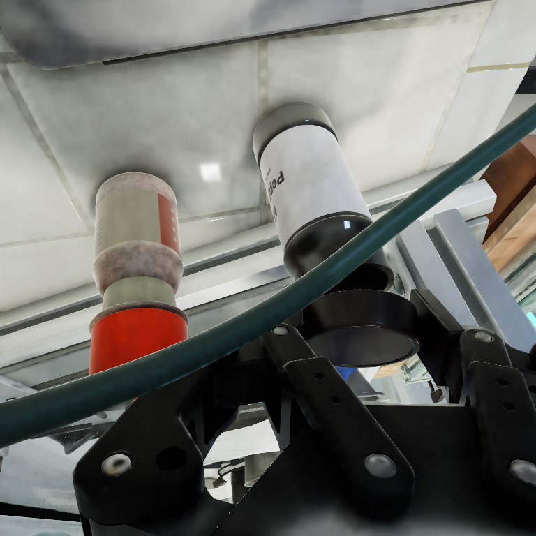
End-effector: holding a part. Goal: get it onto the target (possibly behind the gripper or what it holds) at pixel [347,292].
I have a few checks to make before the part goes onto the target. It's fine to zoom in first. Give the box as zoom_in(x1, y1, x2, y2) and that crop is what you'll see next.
zoom_in(270, 230, 440, 400)
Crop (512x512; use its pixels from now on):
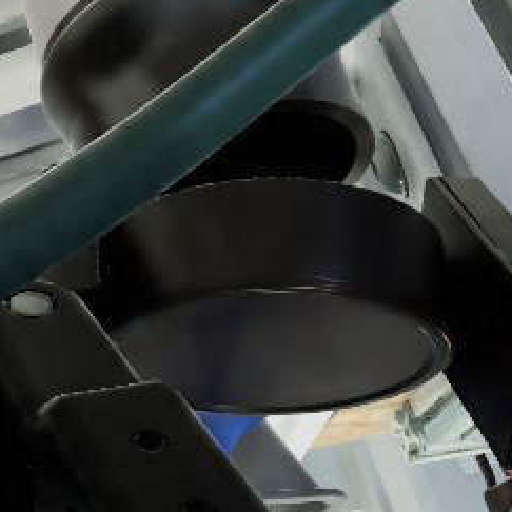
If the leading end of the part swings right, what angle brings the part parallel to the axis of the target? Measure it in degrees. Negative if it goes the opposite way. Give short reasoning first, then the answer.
Leading end at (262, 259)
10 mm back along its center line: (267, 331)
If it were straight, that would be at (288, 328)
The difference has a component of 20.3 px left
At about 7.96 px/mm, that's 20.3 / 7.96 = 2.6 mm
Its back end leans asin(2.6 / 10) = 15° that way, so its leading end points right
=> -15
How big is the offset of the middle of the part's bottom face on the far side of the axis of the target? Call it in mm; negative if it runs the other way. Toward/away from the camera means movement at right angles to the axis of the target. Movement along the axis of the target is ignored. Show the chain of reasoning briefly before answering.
Leading end at (262, 259), target at (232, 187)
Gap along the axis ≈ 11.6 mm
Pushed straight on, it lands at (235, 185)
Its miss has a component of 0.9 px toward the camera
Scale that way ≈ 3.35 px/mm
Offset = 0.9 / 3.35 = 0.3 mm
=> -0.3
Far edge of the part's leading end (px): (284, 324)
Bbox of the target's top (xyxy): [91, 100, 375, 260]
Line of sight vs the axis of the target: 63°
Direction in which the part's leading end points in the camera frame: [0.06, -0.85, 0.53]
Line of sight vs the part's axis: 65°
